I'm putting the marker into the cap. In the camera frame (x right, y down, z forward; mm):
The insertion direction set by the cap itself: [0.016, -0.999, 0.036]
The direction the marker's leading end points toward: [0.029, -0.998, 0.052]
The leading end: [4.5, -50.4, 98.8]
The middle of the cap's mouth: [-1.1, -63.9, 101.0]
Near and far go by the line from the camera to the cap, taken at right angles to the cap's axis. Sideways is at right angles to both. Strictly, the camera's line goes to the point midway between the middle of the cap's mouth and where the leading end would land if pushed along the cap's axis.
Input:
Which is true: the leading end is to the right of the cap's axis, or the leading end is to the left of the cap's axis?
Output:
Right

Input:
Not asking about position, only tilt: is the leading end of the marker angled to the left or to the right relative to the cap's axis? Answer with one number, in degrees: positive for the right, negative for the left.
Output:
1

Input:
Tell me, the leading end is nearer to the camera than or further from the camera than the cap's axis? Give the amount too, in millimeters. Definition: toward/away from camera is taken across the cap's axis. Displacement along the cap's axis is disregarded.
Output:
1.7 mm nearer

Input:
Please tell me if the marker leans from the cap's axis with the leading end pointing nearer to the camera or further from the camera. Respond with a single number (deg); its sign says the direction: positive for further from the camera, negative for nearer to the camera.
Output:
1
